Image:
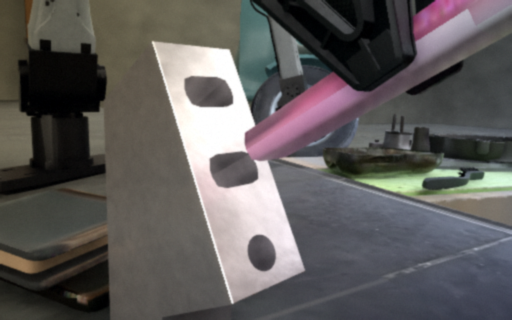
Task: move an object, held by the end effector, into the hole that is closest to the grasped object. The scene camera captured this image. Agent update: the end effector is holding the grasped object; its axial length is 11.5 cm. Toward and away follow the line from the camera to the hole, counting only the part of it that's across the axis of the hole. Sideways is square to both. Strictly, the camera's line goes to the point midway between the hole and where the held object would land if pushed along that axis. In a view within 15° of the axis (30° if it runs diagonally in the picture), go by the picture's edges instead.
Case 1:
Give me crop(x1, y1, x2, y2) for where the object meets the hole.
crop(200, 0, 510, 310)
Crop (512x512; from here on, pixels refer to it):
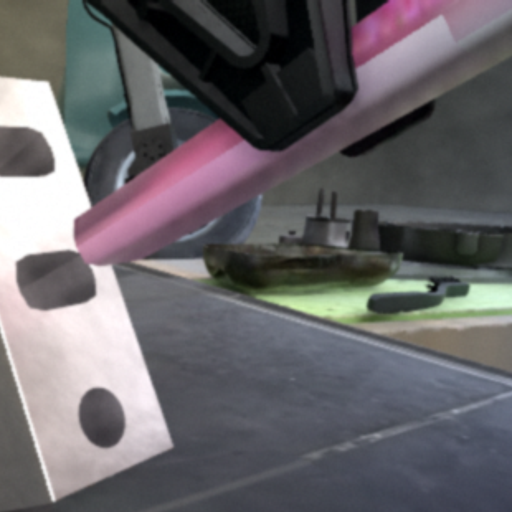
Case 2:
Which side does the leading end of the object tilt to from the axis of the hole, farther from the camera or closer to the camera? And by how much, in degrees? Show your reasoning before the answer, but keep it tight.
Leading end at [112, 237]
50 mm back along its center line: [316, 117]
If it were straight, that would be at [325, 112]
The difference has a component of 9.7 px closer to the camera
At about 2.76 px/mm, that's 9.7 / 2.76 = 3.5 mm
Its rear end leans asin(3.5 / 50) = 4° that way, so its leading end points farther from the camera
Answer: farther, 4 degrees
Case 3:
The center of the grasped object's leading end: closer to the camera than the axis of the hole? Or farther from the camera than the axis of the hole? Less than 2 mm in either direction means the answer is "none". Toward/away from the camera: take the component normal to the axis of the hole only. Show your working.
Leading end at [112, 237], hole at [57, 279]
Gap along the axis ≈ 17.7 mm
Pushed straight in, it lands at [61, 267]
Its miss has a component of 8.7 px farther from the camera
Scale that way ≈ 3.34 px/mm
Offset = 8.7 / 3.34 = 2.6 mm
Answer: farther
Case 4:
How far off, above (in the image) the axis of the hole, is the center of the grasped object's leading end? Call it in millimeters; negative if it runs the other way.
1.8
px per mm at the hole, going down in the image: 4.6
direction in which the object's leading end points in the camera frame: [-0.58, 0.33, 0.75]
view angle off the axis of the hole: 43 degrees
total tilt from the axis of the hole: 4 degrees
